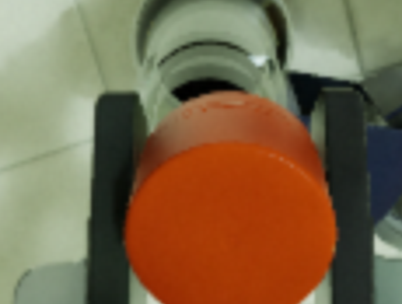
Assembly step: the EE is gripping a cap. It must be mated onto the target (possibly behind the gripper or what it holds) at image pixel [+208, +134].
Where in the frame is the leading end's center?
(230, 178)
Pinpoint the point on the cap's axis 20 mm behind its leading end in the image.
(230, 235)
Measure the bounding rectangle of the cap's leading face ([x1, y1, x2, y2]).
[139, 91, 320, 256]
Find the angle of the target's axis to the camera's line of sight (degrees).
20 degrees
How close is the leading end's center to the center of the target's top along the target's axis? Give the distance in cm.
0.75 cm
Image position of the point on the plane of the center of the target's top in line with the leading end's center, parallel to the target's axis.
(229, 162)
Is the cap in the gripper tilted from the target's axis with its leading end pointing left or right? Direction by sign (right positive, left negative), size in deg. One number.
+1
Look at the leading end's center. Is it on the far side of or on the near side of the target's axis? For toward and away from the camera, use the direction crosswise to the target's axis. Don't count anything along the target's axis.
far side
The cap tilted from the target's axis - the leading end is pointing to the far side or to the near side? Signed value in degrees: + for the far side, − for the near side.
-2
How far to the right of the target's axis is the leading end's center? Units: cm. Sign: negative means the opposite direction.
+0.38
